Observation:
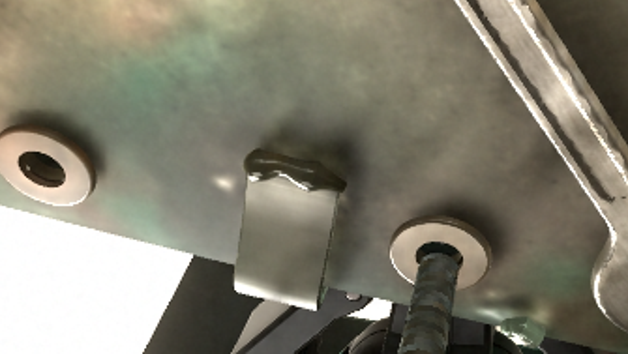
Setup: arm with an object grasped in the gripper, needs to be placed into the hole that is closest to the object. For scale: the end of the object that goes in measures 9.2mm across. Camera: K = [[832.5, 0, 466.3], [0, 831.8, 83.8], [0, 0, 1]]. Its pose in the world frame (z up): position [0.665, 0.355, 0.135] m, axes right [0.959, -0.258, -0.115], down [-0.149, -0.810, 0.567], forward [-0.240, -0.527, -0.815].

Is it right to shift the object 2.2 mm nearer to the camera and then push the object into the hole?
Not yet. That move goes the wrong way. Swing the object's rear end 10° further from the camera, pivoting on its leading end. Shift the object 2.2 mm further from the camera. Then push it straight in.
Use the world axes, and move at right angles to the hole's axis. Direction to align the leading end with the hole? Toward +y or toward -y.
-y
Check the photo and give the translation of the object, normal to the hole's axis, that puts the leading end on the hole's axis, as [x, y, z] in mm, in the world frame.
[-1.2, -1.9, 0.0]
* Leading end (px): (438, 267)
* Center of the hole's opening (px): (439, 258)
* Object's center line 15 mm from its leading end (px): (430, 312)
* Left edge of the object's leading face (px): (418, 263)
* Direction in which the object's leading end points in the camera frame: [0.09, -0.42, 0.90]
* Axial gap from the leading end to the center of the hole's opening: 4.7 mm
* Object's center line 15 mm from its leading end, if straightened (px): (428, 321)
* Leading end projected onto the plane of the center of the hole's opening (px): (441, 252)
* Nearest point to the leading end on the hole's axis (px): (436, 274)
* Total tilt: 10°
